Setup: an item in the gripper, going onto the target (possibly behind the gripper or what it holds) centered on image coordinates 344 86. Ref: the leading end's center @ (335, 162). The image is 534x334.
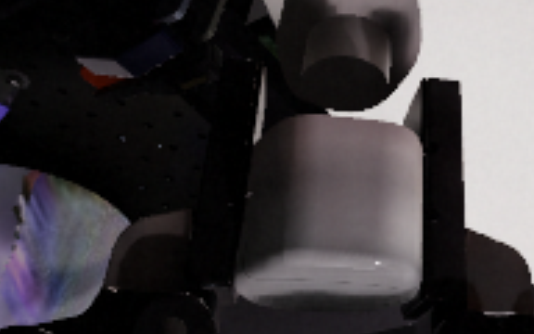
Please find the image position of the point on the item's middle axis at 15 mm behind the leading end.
(328, 252)
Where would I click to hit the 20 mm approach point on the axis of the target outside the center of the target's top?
(337, 173)
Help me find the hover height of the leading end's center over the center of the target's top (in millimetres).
19.0
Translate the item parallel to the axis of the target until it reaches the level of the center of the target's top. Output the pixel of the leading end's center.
(343, 80)
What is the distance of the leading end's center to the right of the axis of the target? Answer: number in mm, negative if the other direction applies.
-0.5
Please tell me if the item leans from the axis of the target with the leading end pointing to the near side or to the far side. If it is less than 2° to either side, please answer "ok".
Near side
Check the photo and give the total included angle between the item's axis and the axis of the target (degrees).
15
